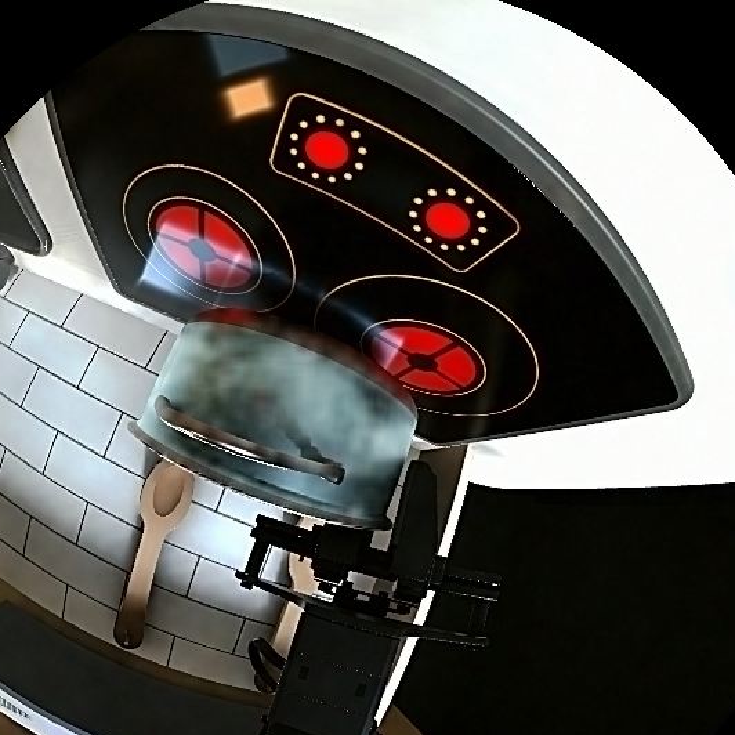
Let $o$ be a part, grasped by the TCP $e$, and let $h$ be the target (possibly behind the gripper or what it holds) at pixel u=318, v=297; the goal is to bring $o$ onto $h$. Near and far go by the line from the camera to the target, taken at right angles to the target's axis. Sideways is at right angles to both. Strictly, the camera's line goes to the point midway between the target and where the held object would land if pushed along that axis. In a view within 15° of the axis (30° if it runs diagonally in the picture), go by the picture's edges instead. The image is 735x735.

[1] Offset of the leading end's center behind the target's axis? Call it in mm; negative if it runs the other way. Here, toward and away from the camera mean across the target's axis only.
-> 21.5
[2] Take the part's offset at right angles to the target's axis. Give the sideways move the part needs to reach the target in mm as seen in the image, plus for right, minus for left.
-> -8.0 mm
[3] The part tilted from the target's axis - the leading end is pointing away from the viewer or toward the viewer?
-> toward
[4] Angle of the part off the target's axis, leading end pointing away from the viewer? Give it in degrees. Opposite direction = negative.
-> -9
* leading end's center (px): [304, 364]
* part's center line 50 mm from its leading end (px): [262, 468]
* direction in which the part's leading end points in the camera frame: [0.36, -0.93, 0.08]
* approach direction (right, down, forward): [0.34, -0.91, 0.24]
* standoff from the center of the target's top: 21.0 mm
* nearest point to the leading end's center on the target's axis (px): [297, 337]
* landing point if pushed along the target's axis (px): [322, 328]
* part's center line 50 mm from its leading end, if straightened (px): [259, 467]
